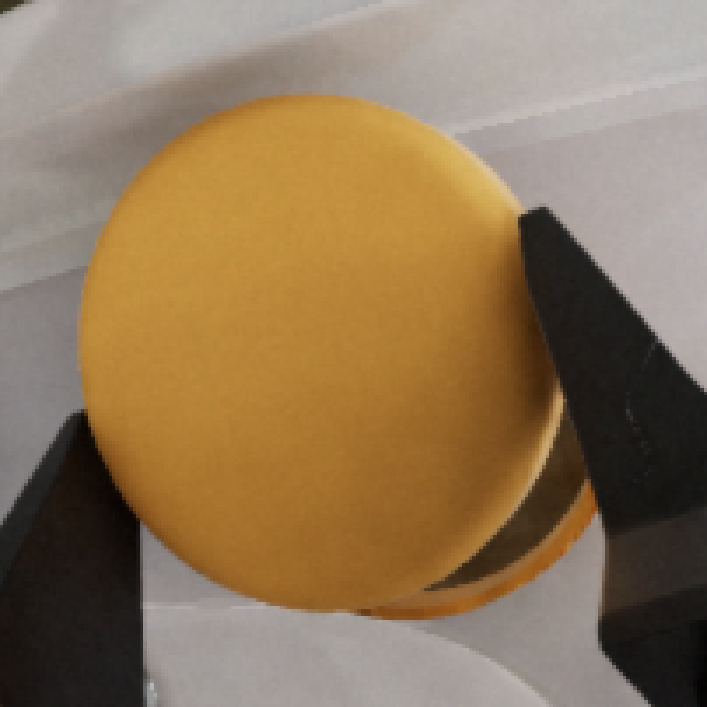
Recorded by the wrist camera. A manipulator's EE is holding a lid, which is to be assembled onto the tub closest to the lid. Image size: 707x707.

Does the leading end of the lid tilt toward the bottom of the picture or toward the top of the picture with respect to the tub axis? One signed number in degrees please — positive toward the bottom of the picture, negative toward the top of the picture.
-4.1
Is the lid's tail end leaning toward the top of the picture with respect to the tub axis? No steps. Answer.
No
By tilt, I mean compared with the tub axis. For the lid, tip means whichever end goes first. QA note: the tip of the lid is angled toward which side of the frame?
Right
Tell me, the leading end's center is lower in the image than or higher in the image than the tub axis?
Higher
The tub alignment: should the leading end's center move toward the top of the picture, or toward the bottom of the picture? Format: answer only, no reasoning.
Down
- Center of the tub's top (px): (394, 404)
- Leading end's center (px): (319, 351)
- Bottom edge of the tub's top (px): (389, 622)
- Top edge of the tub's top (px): (394, 179)
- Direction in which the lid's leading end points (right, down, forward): [0.46, -0.14, 0.88]
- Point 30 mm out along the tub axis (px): (348, 421)
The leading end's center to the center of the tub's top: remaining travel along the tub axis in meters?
Unclear when looking along the axis: probably 0.0000 to 0.0130 m. A side view would help.
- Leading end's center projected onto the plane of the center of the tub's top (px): (330, 351)
